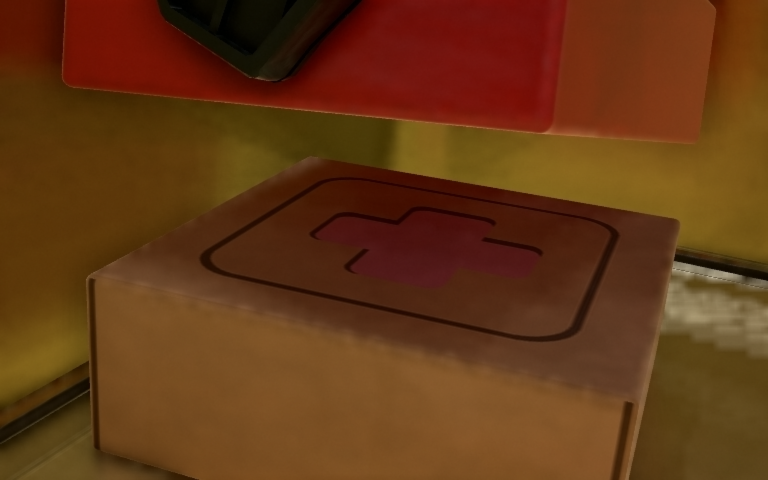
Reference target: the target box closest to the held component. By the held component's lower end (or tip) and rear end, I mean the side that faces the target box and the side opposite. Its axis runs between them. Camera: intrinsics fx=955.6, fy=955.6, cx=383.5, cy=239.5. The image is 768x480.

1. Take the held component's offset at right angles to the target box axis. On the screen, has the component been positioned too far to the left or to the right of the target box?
It has been positioned too far to the right.
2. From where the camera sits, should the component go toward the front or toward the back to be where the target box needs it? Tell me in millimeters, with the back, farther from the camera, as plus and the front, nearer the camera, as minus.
-12.9 mm
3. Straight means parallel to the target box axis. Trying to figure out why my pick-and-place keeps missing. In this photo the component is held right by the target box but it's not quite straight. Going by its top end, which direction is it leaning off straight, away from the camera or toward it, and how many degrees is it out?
Away from the camera, 13°
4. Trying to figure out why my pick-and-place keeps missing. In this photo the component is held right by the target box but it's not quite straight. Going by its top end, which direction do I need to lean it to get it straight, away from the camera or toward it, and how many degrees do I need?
Toward the camera, 13°
